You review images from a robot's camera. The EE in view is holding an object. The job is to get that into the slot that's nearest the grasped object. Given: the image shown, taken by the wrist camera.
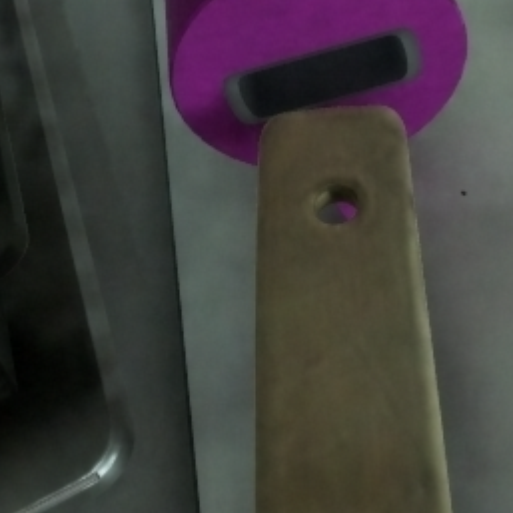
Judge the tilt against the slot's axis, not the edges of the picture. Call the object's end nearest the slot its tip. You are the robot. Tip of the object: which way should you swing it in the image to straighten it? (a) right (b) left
b
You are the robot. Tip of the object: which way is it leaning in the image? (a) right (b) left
a
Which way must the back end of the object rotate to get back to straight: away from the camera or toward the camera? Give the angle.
Toward the camera, 6°
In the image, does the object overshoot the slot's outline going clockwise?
Yes.
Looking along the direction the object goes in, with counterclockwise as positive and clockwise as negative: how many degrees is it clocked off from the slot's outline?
-7°
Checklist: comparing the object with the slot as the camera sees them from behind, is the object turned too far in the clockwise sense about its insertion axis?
Yes
